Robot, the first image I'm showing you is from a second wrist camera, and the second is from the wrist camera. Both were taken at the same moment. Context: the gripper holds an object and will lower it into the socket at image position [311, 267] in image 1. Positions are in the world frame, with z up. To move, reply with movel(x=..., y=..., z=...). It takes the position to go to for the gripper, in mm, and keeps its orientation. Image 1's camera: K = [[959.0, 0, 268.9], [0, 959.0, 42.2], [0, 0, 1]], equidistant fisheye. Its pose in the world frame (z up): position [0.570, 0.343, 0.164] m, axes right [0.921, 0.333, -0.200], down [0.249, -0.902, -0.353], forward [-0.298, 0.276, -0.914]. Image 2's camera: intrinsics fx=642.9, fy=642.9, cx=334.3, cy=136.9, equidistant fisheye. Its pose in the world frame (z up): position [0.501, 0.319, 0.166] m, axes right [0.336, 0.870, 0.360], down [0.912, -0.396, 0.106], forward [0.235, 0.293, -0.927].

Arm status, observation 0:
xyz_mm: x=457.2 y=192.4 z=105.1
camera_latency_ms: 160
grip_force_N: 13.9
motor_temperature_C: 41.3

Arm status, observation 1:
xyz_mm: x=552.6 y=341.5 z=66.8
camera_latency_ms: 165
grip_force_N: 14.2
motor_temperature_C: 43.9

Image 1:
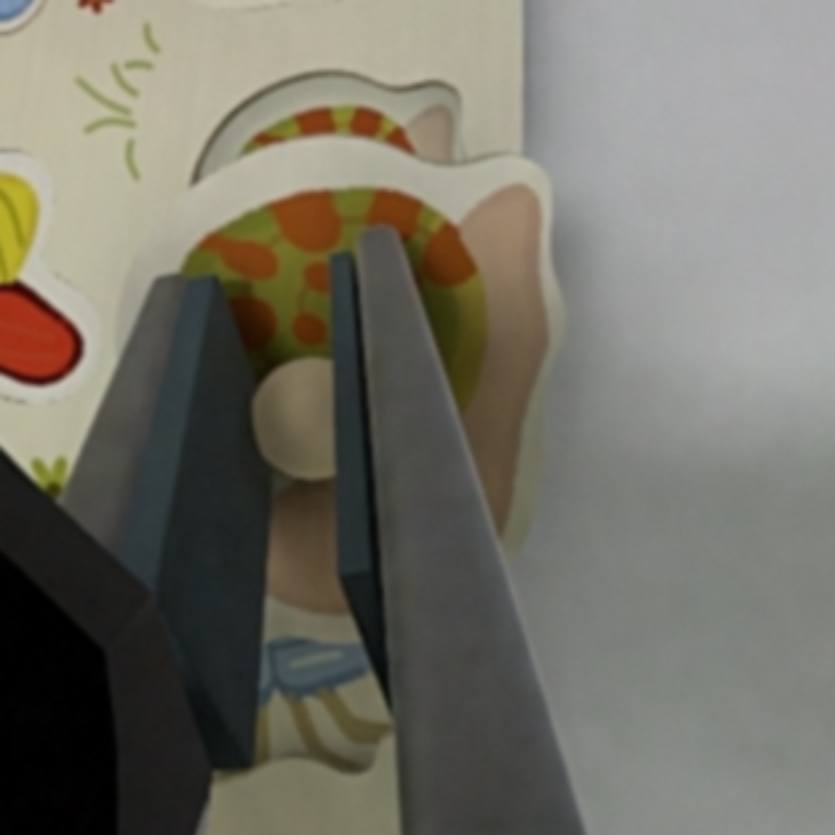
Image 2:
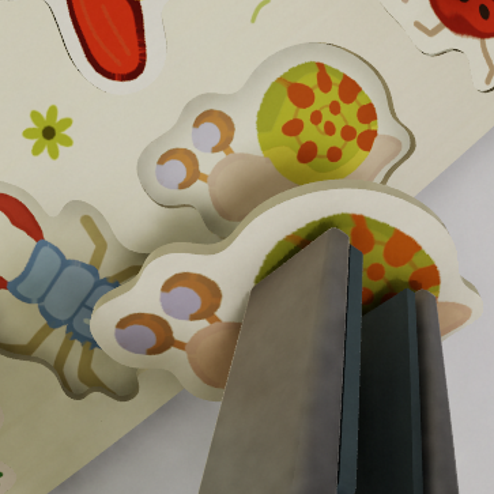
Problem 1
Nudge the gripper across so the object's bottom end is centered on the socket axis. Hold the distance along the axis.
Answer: movel(x=536.0, y=363.0, z=66.8)
